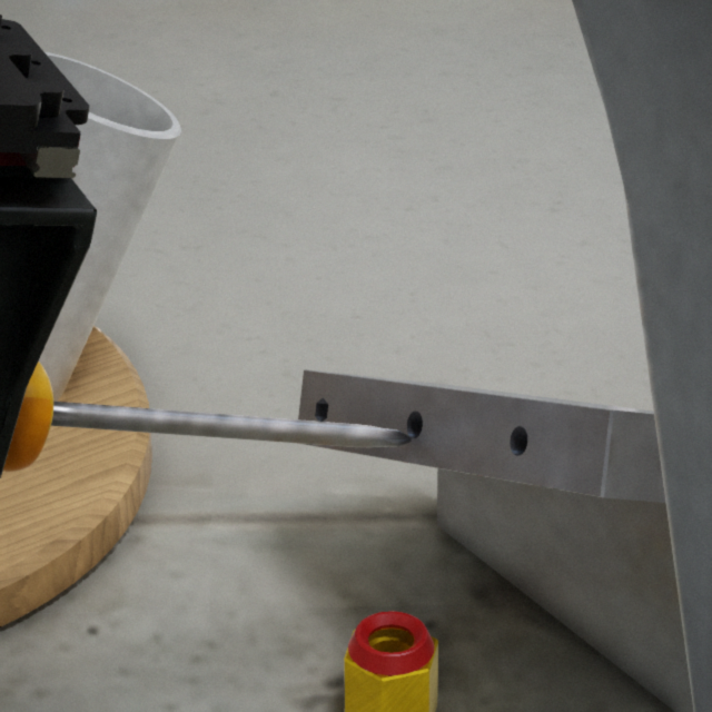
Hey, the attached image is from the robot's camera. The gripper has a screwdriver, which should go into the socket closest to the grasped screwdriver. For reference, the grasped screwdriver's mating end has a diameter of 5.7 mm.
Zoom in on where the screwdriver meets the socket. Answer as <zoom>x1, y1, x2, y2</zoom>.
<zoom>320, 390, 440, 510</zoom>
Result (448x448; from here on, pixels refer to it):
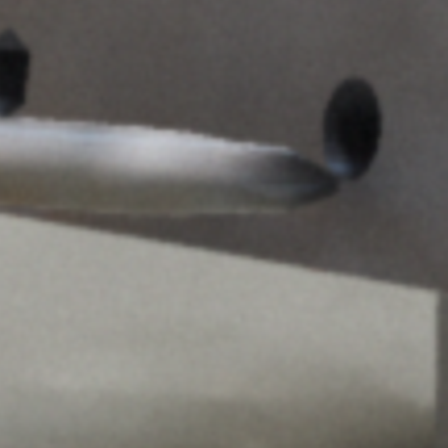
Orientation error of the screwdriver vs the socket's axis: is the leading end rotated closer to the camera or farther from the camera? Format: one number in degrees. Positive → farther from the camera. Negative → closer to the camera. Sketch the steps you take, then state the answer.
If it were straight, the screwdriver would be seen about 56° from end-on
It's seen about 58° from end-on
Its back end leans 58 - 56 = 2° farther from the camera, so its leading end points closer to the camera
Final answer: -2
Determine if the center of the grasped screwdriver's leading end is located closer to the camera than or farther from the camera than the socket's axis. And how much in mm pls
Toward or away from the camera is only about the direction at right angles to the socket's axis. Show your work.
Leading end at (337, 185), socket at (351, 129)
Gap along the axis ≈ 0.4 mm
Pushed straight in, it lands at (342, 186)
Its miss has a component of 3.8 px farther from the camera
Scale that way ≈ 8.34 px/mm
Offset = 3.8 / 8.34 = 0.5 mm
Final answer: farther, 0.5 mm
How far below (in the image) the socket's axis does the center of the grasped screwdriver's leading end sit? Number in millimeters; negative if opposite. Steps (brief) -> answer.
Leading end at (337, 185), socket at (351, 129)
Gap along the axis ≈ 0.4 mm
Pushed straight in, it lands at (342, 186)
Its miss has a component of 57.4 px down in the image
Scale that way ≈ 15.06 px/mm
Offset = 57.4 / 15.06 = 3.8 mm
Final answer: 3.8
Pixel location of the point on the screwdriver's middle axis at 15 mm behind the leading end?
(146, 171)
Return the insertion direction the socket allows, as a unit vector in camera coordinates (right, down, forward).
[0.84, 0.09, 0.54]
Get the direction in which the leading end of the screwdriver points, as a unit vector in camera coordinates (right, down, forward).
[0.85, 0.08, 0.51]
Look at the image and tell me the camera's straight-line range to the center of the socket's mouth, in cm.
65.7 cm
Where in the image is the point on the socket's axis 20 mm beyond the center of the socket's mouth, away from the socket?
(100, 105)
